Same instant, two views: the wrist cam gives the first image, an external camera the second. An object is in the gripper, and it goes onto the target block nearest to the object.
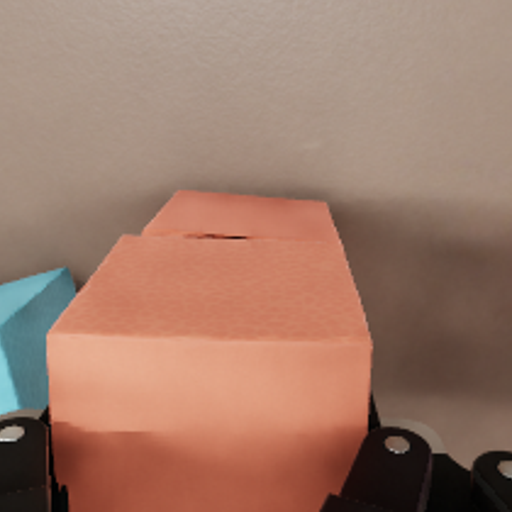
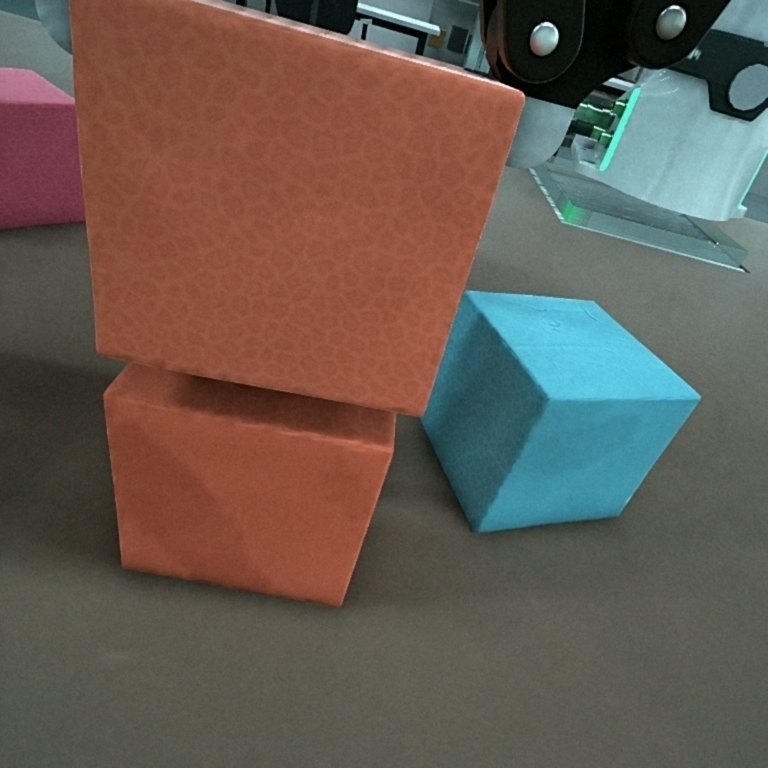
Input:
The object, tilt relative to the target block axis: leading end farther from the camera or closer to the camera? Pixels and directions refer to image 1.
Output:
Closer
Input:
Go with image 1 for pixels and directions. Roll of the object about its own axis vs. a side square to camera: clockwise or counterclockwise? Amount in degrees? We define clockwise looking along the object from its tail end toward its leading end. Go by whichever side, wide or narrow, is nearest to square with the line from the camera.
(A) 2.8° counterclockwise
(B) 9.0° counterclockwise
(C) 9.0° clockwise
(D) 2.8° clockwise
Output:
B
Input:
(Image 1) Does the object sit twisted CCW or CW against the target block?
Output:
It sits twisted 4.5° CCW.
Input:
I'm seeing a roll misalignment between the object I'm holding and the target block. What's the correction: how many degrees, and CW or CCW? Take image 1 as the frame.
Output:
4.5° CW
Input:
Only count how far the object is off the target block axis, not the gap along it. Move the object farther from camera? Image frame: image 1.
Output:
Yes
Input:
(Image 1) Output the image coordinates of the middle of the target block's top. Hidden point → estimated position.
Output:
(232, 338)
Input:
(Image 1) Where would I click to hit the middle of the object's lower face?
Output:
(231, 336)
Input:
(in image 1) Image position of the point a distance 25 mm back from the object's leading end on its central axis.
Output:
(223, 386)
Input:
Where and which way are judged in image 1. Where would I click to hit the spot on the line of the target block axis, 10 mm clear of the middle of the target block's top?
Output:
(229, 353)
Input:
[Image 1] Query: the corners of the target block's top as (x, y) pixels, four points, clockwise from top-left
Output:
(141, 226), (342, 245), (320, 447), (125, 428)
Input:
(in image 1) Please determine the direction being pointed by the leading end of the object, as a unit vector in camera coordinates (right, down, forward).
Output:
[0.00, -0.14, 0.99]
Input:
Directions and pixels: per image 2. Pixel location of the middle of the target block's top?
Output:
(285, 342)
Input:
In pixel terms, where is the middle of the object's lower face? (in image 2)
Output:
(284, 320)
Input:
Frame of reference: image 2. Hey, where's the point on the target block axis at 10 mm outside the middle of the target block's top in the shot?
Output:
(290, 308)
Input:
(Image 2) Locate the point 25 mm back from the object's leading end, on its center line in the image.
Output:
(300, 215)
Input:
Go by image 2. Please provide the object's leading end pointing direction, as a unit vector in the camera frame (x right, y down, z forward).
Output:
[-0.23, 0.82, 0.53]
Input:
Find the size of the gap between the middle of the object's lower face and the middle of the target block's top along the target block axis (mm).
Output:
9.3
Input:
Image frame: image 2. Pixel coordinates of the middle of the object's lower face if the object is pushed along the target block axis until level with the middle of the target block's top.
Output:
(280, 353)
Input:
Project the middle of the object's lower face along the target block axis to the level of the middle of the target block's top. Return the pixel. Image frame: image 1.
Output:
(234, 322)
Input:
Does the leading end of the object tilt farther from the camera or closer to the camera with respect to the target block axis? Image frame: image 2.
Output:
Closer
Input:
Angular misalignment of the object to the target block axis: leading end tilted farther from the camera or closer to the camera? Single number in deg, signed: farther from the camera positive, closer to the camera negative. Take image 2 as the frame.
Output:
-3.5
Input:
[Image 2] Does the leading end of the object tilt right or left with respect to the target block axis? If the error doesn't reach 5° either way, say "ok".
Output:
ok
